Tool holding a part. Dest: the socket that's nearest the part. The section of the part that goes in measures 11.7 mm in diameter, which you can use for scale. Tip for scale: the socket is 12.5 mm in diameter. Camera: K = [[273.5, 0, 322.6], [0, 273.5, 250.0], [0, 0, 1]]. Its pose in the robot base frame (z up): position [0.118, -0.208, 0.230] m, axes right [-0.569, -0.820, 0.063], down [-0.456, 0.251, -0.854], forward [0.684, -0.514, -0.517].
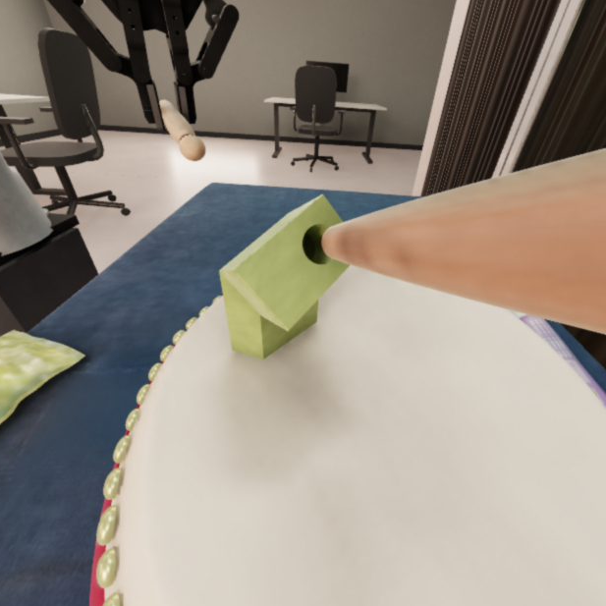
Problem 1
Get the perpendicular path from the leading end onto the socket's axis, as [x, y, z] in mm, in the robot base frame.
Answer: [0.1, -0.1, 0.2]
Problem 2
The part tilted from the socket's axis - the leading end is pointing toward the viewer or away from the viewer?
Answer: Away
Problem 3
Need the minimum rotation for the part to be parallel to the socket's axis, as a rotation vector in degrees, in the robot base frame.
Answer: [4, 4, 6]
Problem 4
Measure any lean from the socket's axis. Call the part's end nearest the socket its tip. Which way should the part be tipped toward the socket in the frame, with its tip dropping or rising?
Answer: dropping
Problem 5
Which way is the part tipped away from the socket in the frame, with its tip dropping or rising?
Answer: rising
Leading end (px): (335, 242)
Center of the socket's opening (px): (321, 244)
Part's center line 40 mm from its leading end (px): (446, 242)
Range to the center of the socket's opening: 8.4 cm
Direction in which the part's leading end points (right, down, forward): [-0.36, -0.03, 0.93]
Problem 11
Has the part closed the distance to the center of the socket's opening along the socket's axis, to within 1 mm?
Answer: No
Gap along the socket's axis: 0.0088 m
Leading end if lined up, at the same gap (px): (335, 241)
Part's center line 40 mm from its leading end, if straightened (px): (465, 217)
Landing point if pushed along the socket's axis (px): (321, 244)
